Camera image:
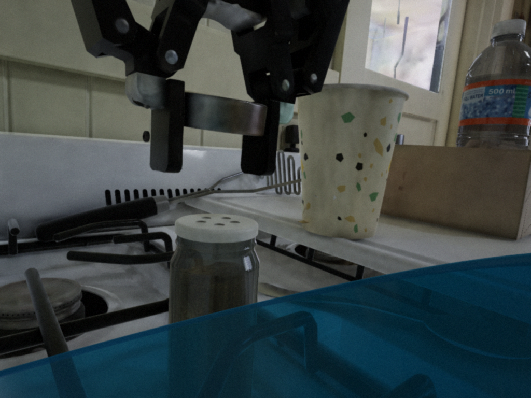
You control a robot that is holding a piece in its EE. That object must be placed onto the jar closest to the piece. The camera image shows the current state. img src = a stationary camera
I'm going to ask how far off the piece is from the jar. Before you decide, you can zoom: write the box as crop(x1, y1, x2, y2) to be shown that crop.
crop(110, 70, 320, 280)
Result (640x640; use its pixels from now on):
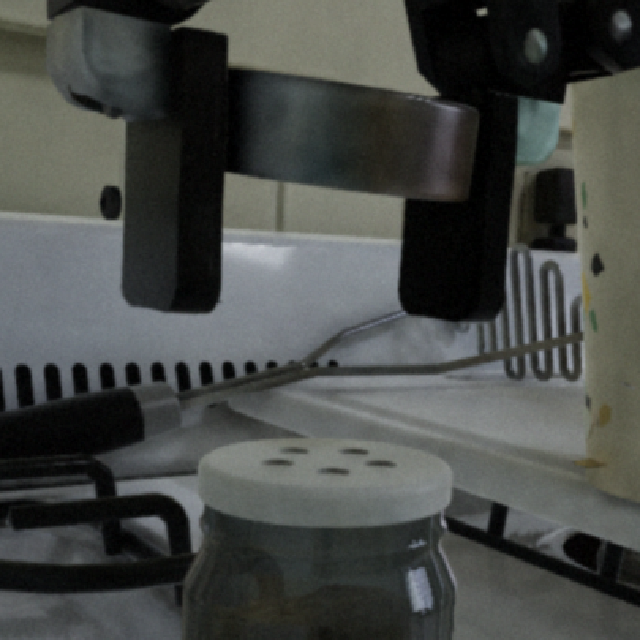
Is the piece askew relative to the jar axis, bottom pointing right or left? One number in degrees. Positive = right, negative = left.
-4
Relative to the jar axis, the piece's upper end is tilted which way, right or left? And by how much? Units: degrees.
Right, 4°
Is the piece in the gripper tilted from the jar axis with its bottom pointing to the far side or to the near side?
Far side
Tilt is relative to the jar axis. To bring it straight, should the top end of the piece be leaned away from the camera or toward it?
Lean it 6 degrees away from the camera.
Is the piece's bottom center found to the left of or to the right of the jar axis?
Left
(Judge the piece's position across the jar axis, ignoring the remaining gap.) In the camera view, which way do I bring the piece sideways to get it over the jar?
To the right
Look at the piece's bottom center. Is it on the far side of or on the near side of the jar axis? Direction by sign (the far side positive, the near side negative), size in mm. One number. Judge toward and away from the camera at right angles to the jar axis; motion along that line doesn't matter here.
+4.1
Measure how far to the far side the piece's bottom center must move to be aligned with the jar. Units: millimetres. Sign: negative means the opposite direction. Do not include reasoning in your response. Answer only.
-4.1
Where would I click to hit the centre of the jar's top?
(327, 459)
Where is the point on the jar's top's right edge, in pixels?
(452, 464)
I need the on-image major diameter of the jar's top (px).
251 px
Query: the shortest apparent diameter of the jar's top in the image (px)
51 px
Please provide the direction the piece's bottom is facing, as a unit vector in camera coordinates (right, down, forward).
[-0.14, 0.97, 0.22]
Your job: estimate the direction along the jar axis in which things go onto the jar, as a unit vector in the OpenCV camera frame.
[-0.06, 0.99, 0.14]
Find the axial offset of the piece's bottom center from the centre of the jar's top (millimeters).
42.9 mm
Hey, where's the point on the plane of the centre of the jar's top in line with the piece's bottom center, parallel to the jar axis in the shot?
(316, 453)
